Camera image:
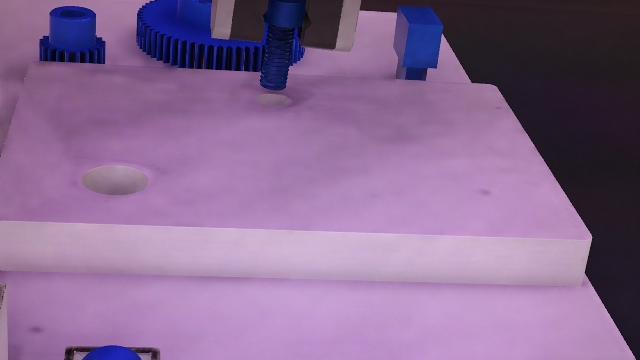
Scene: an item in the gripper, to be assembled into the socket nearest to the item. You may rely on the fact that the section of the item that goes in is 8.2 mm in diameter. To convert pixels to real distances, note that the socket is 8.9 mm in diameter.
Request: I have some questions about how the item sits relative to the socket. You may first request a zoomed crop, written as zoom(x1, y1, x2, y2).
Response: zoom(160, 0, 320, 160)
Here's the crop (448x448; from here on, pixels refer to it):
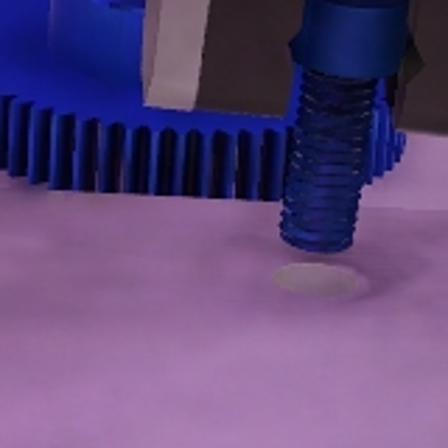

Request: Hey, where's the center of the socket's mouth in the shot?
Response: (315, 278)

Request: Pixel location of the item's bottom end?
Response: (315, 238)

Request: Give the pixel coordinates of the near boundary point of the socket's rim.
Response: (313, 294)

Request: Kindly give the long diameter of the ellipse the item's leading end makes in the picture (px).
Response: 77

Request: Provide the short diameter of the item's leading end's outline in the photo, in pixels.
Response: 29

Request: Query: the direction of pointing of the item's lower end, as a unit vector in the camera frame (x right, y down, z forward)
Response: [-0.15, 0.88, 0.44]

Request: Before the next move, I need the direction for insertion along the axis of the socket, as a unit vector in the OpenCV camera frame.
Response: [-0.10, 0.89, 0.44]

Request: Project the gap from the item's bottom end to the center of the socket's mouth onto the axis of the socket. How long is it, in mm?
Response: 6.1 mm

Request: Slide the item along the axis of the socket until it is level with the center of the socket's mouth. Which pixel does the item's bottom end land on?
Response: (310, 290)

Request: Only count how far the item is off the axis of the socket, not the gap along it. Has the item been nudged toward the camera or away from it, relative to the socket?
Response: Toward it

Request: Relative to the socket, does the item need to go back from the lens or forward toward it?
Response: Back from the lens, 3.6 mm.

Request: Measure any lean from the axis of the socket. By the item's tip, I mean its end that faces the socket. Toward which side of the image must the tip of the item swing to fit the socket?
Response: Right
